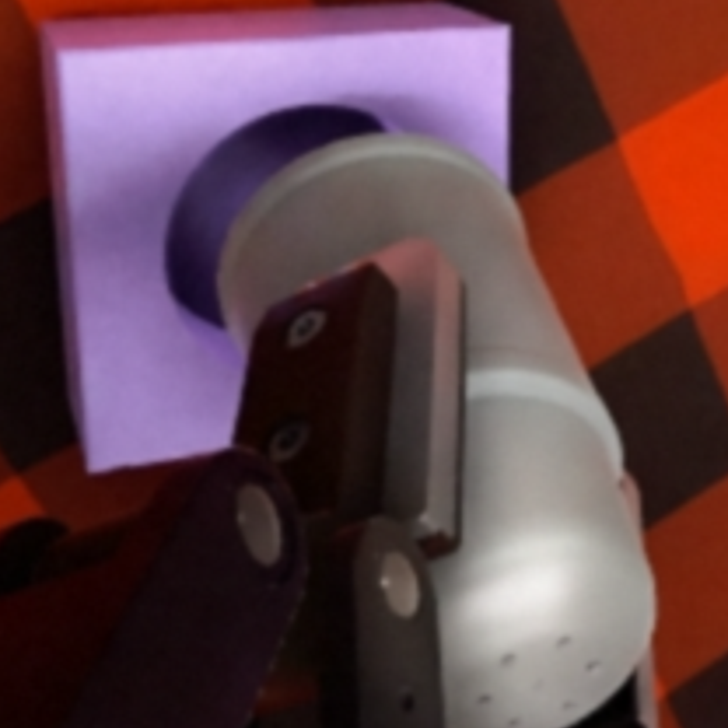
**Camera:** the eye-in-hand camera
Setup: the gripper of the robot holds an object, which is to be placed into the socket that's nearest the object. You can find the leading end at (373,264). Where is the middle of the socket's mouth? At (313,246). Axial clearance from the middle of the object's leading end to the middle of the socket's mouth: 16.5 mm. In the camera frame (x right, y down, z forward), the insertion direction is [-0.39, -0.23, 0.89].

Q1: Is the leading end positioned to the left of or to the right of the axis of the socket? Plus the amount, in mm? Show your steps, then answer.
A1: Leading end at (373,264), socket at (313,246)
Gap along the axis ≈ 16.5 mm
Pushed straight in, it lands at (340,231)
Its miss has a component of 27.7 px right
Scale that way ≈ 6.49 px/mm
Offset = 27.7 / 6.49 = 4.3 mm
Answer: Right, 4.3 mm
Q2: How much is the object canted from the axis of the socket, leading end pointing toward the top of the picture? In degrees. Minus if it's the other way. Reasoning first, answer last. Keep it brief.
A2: Leading end at (373,264)
50 mm back along its center line: (472,517)
If it were straight, that would be at (516,405)
The difference has a component of 113.0 px toward the bottom of the picture
At about 8.44 px/mm, that's 113.0 / 8.44 = 13.4 mm
Its back end leans asin(13.4 / 50) = 16° that way, so its leading end points toward the top of the picture
Answer: 16
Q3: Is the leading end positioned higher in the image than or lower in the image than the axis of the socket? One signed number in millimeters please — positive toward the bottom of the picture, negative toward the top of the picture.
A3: -1.8
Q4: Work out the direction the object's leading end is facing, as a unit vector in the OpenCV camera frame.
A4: [-0.29, -0.49, 0.82]
